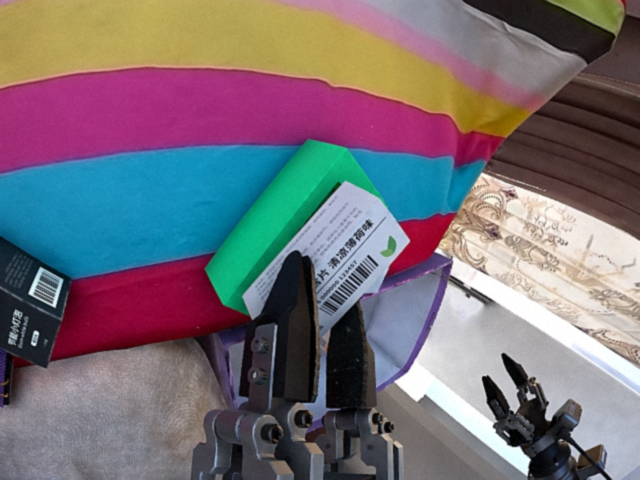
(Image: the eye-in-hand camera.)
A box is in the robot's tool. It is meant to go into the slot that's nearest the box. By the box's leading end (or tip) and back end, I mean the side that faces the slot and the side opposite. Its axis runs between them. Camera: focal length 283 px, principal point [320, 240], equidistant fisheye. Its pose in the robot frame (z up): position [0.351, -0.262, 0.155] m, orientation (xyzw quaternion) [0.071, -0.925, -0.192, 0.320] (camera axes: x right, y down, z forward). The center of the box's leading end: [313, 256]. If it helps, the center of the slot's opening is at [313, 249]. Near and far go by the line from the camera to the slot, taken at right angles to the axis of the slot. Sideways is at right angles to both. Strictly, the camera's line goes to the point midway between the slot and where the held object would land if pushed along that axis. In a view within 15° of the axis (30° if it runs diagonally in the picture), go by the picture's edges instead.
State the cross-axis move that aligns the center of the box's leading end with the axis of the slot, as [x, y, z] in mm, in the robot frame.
[-11.3, 3.6, 0.0]

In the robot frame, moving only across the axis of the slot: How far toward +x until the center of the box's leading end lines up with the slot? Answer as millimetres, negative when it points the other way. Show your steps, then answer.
Move toward the bottom of the picture ≈ -2.6 mm, along [0.51, 0.86, 0.00]
Move away from the viewer ≈ 11.5 mm, along [-0.86, 0.51, 0.00]
x: -2.6 × 0.51 + 11.5 × -0.86 = -11.2 mm
=> -11.2

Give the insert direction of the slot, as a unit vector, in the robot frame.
[0.00, 0.00, -1.00]

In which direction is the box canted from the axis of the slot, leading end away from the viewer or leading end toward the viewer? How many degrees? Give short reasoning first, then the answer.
Leading end at [313, 256]
20 mm back along its center line: [332, 277]
If it were straight, that would be at [337, 275]
The difference has a component of 2.6 px toward the viewer
At about 1.42 px/mm, that's 2.6 / 1.42 = 1.8 mm
Its back end leans asin(1.8 / 20) = 5° that way, so its leading end points away from the viewer
=> Away, 5°

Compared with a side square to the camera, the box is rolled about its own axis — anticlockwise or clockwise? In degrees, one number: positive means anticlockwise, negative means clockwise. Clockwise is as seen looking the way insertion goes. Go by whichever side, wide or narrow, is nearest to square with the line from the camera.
7

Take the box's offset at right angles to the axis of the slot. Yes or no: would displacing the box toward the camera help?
No

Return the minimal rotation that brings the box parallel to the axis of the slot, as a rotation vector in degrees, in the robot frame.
[2, -7, 0]

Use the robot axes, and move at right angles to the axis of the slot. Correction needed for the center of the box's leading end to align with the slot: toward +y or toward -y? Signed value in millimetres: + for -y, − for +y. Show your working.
Move toward the bottom of the picture ≈ -2.6 mm, along [0.51, 0.86, 0.00]
Move away from the viewer ≈ 11.5 mm, along [-0.86, 0.51, 0.00]
y: -2.6 × 0.86 + 11.5 × 0.51 = 3.6 mm
=> -3.6

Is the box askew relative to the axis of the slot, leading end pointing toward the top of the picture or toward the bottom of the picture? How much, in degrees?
Up, 5°

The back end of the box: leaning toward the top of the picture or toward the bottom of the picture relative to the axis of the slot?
Down
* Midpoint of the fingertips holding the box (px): [321, 271]
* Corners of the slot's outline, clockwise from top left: [338, 180], [366, 214], [292, 310], [251, 290]
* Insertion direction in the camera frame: [-0.56, -0.40, 0.72]
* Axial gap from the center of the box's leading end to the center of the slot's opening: 14.6 mm
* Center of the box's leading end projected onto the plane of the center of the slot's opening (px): [298, 244]
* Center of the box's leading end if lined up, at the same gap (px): [328, 261]
